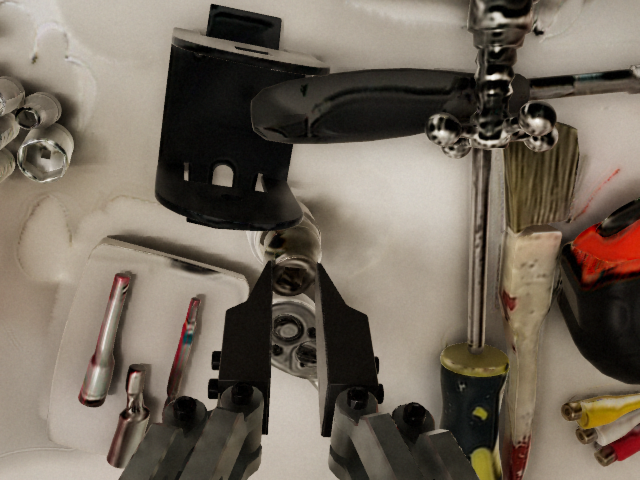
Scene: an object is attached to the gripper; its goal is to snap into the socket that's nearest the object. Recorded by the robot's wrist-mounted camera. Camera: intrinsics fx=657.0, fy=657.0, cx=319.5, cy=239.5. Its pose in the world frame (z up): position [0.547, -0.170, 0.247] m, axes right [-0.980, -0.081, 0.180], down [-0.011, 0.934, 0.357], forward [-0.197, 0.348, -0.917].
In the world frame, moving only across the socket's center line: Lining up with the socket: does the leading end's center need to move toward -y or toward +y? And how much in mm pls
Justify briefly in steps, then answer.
Move to the right ≈ -1.7 mm, along [-0.92, -0.39, 0.00]
Move further from the camera ≈ 6.7 mm, along [-0.39, 0.92, 0.00]
y: -1.7 × -0.39 + 6.7 × 0.92 = 6.8 mm
So: +y, 6.8 mm

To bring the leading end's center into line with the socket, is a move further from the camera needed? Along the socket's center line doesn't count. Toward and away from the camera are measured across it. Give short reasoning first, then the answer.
Leading end at (292,241), socket at (287,243)
Gap along the axis ≈ 15.3 mm
Pushed straight in, it lands at (286,226)
Its miss has a component of 16.6 px nearer to the camera
Scale that way ≈ 2.48 px/mm
Offset = 16.6 / 2.48 = 6.7 mm
So: yes

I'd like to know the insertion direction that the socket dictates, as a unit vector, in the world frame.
[0.00, 0.00, -1.00]

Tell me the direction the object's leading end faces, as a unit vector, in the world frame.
[-0.11, -0.23, -0.97]

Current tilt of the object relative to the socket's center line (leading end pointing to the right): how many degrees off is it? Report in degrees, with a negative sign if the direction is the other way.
11

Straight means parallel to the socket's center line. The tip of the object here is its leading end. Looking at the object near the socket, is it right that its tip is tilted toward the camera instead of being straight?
Yes

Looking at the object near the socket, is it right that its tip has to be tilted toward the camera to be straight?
No

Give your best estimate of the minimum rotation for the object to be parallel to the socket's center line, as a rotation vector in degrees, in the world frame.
[13, -6, 0]
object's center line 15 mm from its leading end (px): (292,266)
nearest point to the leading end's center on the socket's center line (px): (293,259)
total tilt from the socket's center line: 15°
